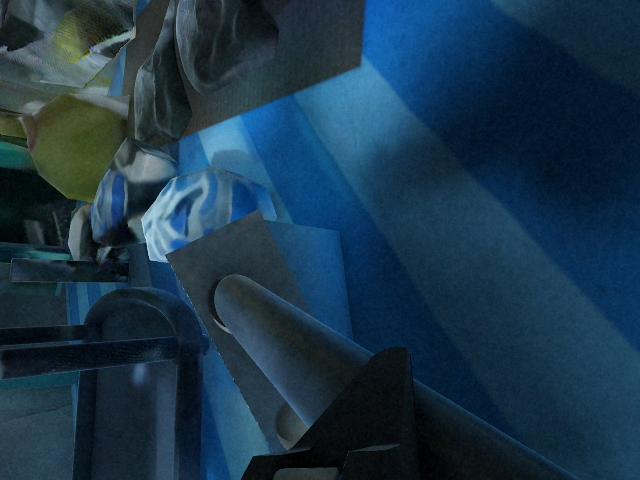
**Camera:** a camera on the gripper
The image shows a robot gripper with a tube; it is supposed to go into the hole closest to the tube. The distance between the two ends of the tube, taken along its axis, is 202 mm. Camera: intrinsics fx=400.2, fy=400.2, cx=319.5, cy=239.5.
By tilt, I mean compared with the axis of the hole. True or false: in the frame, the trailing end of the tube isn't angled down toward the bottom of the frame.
False
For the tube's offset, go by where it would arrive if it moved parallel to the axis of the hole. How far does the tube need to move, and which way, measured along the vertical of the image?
1.8 mm toward the bottom
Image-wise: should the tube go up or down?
Down
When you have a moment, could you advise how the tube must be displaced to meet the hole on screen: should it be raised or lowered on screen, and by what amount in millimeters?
Lowered, 1.8 mm
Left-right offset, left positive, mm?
-1.7 mm
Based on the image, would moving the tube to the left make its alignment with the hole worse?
No
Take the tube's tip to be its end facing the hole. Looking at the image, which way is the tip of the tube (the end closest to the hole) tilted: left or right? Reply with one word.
left
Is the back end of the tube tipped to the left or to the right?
right
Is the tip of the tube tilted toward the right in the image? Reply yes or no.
no
